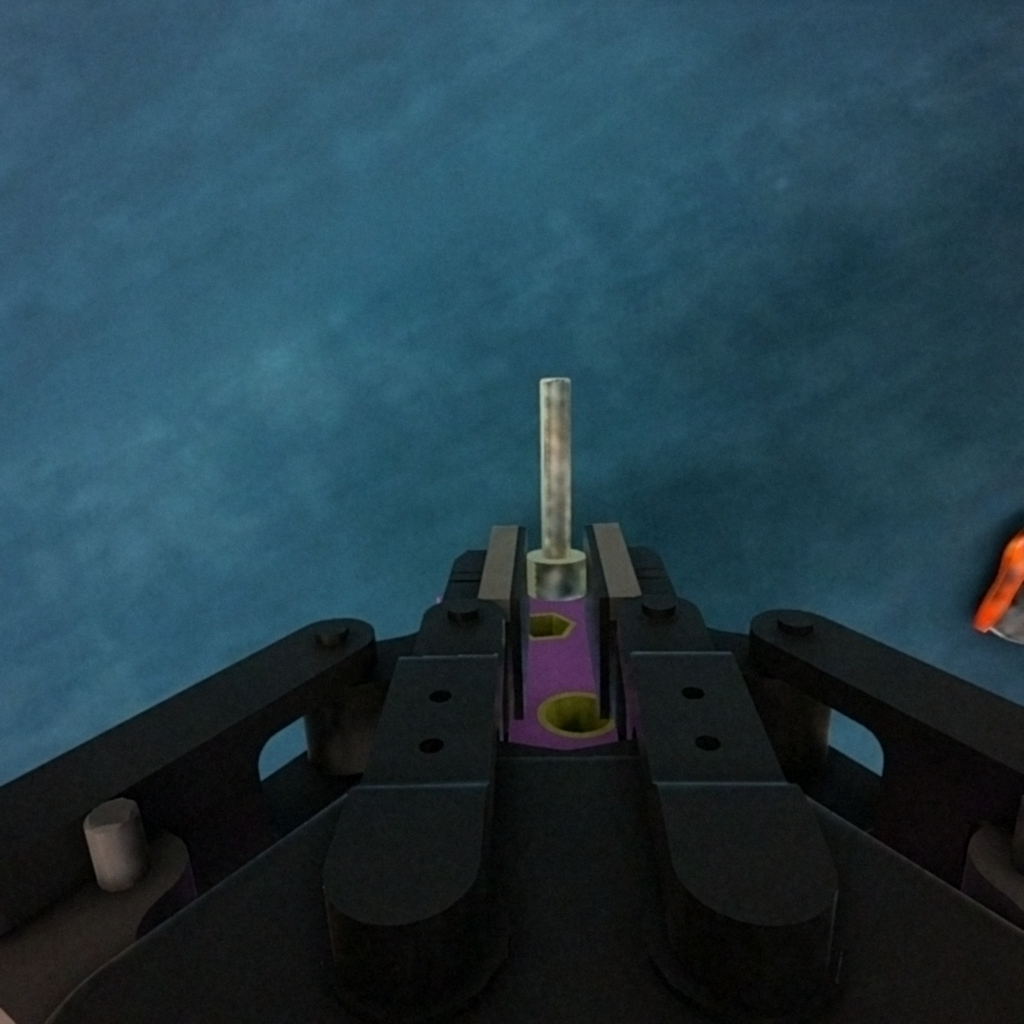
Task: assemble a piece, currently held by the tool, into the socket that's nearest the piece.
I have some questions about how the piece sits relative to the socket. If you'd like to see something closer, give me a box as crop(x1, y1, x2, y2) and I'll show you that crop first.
crop(220, 240, 790, 810)
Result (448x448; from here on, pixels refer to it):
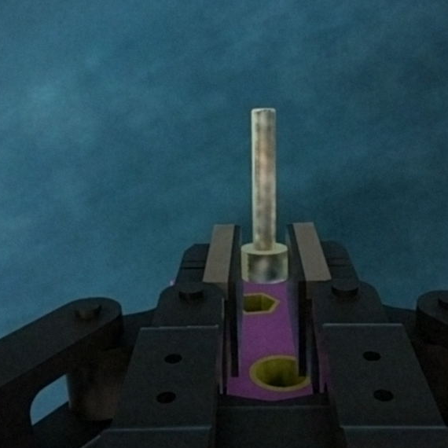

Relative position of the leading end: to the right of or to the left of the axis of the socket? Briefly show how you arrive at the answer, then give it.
Leading end at (264, 276), socket at (281, 372)
Gap along the axis ≈ 30.8 mm
Pushed straight in, it lands at (265, 382)
Its miss has a component of 16.5 px to the left
Scale that way ≈ 3.7 px/mm
Offset = 16.5 / 3.7 = 4.5 mm
Final answer: left

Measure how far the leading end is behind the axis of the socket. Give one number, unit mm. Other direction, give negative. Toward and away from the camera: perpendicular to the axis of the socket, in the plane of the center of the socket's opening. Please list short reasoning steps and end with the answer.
Leading end at (264, 276), socket at (281, 372)
Gap along the axis ≈ 30.8 mm
Pushed straight in, it lands at (265, 382)
Its miss has a component of 10.9 px toward the viewer
Scale that way ≈ 2.07 px/mm
Offset = 10.9 / 2.07 = 5.3 mm
Final answer: -5.3

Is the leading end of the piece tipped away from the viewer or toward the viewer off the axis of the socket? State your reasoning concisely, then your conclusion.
Leading end at (264, 276)
30 mm back along its center line: (263, 158)
If it were straight, that would be at (263, 160)
The difference has a component of 3.3 px away from the viewer
At about 0.97 px/mm, that's 3.3 / 0.97 = 3.4 mm
Its back end leans asin(3.4 / 30) = 7° that way, so its leading end points toward the viewer
Final answer: toward

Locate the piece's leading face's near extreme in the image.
(264, 284)

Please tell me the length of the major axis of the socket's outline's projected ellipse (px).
52 px

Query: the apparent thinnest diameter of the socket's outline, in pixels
29 px

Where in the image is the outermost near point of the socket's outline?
(281, 387)
